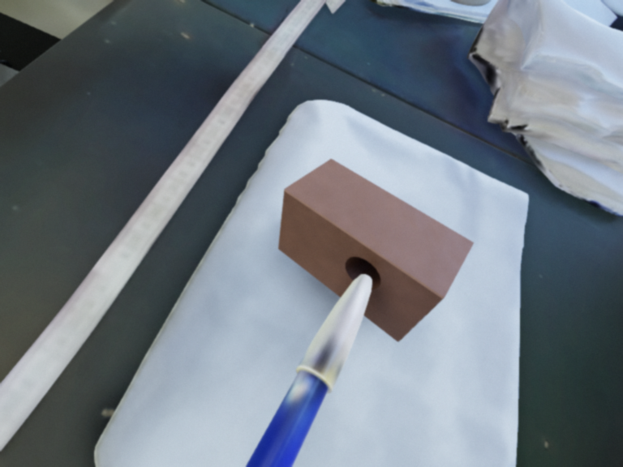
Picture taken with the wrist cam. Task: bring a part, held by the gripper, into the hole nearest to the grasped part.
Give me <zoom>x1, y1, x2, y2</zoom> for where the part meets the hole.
<zoom>270, 190, 430, 350</zoom>
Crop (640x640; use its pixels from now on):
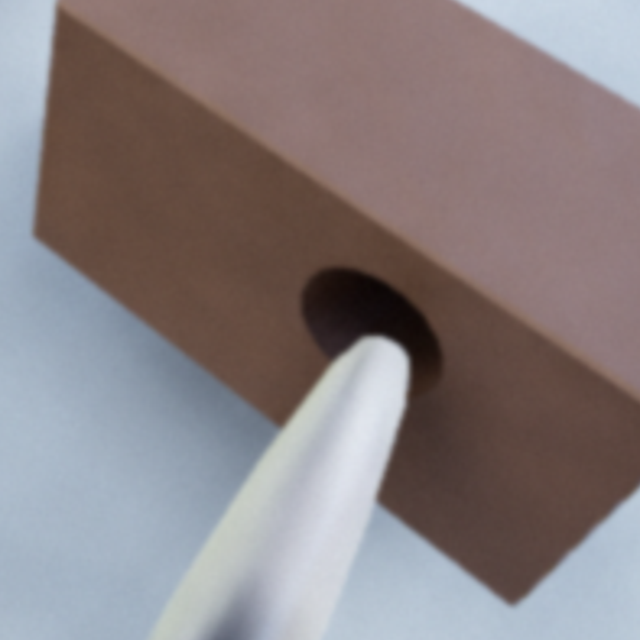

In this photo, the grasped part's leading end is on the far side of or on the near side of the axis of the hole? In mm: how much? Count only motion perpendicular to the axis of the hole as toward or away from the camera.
near side, 4.1 mm

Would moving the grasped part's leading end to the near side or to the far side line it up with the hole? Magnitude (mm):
far side, 4.1 mm
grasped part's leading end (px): [384, 351]
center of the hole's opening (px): [369, 334]
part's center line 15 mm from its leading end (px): [311, 494]
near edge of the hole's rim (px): [402, 294]
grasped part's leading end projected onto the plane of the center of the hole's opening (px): [406, 326]
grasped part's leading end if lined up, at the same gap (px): [348, 358]
